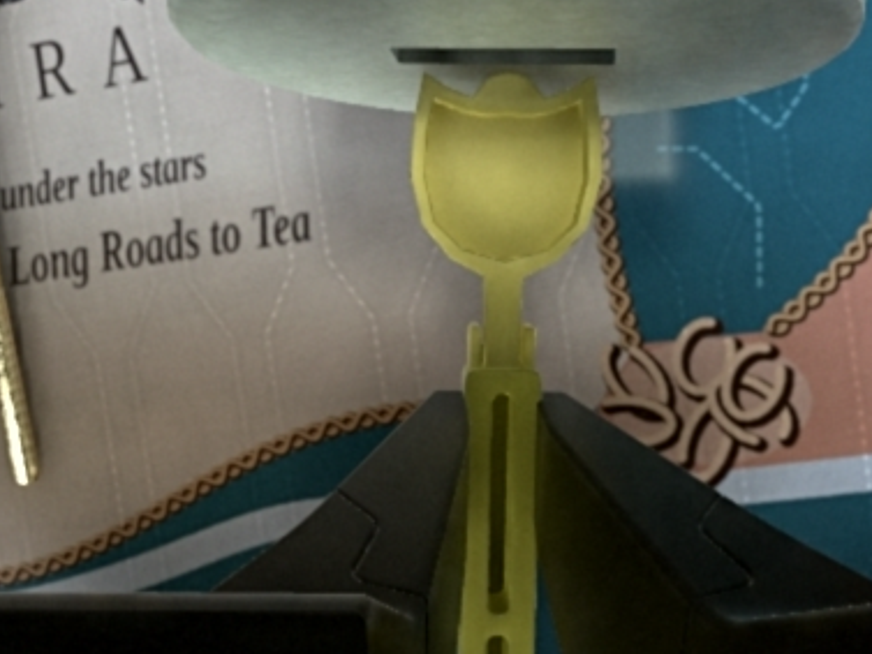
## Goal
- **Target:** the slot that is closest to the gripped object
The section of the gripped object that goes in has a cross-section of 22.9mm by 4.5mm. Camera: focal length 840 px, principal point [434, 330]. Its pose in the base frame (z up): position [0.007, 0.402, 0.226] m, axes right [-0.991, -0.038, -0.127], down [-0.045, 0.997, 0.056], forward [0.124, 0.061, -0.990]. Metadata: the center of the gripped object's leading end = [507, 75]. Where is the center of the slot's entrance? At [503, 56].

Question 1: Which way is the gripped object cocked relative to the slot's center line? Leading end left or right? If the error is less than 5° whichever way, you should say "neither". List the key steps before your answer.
Leading end at [507, 75]
50 mm back along its center line: [498, 480]
If it were straight, that would be at [489, 488]
The difference has a component of 8.1 px right
At about 8.01 px/mm, that's 8.1 / 8.01 = 1.0 mm
Its tail end leans asin(1.0 / 50) = 1° that way, so its leading end points left
=> neither

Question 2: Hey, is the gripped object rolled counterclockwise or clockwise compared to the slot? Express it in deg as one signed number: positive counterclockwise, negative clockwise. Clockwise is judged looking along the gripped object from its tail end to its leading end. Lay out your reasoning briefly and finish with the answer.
Across its leading end, its midline runs from [421, 74] to [593, 77]
Matched to the slot, that would run from [421, 76] to [594, 75]
So it's rolled about 8° clockwise
=> -8

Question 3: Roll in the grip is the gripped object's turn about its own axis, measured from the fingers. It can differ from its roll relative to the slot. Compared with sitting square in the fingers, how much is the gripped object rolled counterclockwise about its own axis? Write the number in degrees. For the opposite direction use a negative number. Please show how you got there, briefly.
Across its leading end, its midline runs from [421, 74] to [593, 77]
Square in the fingers, that would run from [421, 74] to [593, 76]
So it's rolled about 1° clockwise
=> -1

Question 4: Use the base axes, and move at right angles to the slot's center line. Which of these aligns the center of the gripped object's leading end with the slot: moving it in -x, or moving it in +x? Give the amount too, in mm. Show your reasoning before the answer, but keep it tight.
Move right ≈ -0.5 mm, along [-1.00, 0.00, -0.05]
Move away from the camera ≈ -4.7 mm, along [0.05, 0.00, -1.00]
x: -0.5 × -1.0 + -4.7 × 0.05 = 0.3 mm
=> +x, 0.3 mm

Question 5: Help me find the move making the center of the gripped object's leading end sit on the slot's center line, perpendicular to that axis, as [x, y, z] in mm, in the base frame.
[0.2, 0.0, 4.7]

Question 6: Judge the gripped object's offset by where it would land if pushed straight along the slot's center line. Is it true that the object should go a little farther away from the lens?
No

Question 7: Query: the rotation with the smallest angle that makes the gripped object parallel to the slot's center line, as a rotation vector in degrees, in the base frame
[4, 0, -1]

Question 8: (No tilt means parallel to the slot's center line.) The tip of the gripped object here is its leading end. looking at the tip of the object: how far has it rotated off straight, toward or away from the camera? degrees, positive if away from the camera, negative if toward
-4°

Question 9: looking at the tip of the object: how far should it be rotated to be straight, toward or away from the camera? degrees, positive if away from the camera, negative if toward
+4°

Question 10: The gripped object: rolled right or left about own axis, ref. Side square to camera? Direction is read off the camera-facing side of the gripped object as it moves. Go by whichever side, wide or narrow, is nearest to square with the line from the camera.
Right

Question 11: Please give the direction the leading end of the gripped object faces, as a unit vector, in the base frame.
[0.02, -1.00, 0.07]

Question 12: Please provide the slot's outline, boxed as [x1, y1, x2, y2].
[388, 47, 620, 65]

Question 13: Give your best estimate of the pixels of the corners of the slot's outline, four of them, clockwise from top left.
[388, 47], [620, 48], [614, 65], [398, 63]

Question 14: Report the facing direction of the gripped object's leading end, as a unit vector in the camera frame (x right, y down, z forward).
[0.01, -0.99, -0.13]

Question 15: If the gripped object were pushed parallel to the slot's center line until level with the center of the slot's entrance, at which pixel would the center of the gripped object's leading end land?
[507, 67]

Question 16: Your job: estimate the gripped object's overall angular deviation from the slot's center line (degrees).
4°
